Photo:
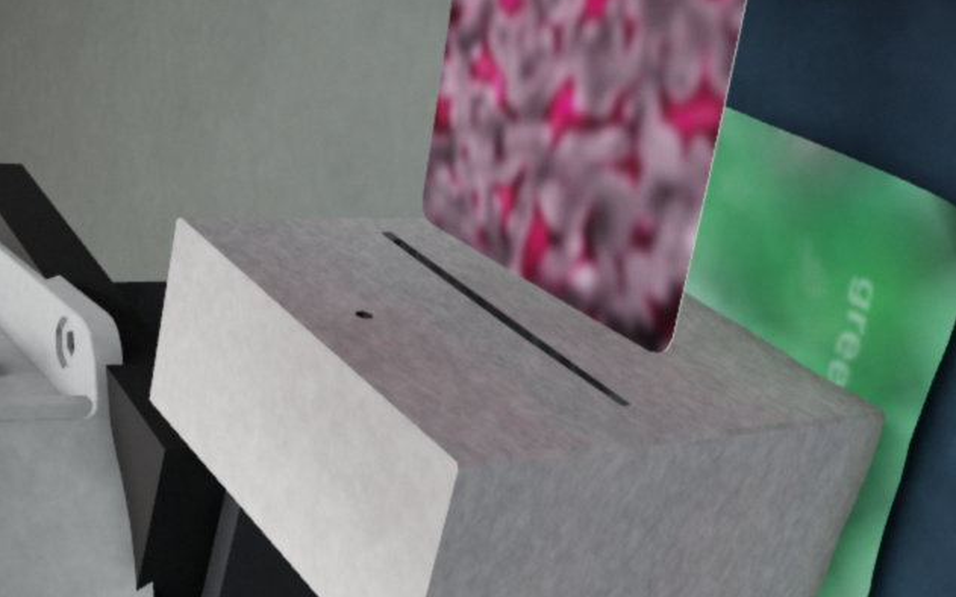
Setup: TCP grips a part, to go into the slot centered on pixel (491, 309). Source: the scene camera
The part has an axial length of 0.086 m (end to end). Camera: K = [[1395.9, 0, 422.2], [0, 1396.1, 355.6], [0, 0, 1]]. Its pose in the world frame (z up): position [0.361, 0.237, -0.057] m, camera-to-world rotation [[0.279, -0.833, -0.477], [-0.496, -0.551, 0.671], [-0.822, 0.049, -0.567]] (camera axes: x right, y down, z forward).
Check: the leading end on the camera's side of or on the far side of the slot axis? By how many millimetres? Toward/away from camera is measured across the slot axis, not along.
20.0 mm to the camera's side
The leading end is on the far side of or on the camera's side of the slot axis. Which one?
camera's side
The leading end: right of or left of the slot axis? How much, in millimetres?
4.4 mm right
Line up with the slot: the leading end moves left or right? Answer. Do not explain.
left
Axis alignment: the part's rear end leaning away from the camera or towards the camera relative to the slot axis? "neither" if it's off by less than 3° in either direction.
neither
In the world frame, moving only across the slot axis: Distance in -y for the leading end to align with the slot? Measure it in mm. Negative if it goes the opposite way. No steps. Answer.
-17.9
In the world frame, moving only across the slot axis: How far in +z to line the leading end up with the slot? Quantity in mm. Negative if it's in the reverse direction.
-9.8
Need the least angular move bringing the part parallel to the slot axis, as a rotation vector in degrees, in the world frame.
[-1, 5, -3]
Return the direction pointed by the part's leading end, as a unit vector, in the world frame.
[-0.98, -0.18, -0.08]
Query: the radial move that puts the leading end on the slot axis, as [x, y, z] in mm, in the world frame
[-2.4, 17.9, -9.8]
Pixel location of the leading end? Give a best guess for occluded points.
(529, 281)
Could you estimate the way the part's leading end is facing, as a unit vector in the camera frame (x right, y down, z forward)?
[-0.12, 0.91, 0.39]
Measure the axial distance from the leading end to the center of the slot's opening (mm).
12.7
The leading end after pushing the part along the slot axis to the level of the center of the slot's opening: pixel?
(508, 363)
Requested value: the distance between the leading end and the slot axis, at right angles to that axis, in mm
20.5
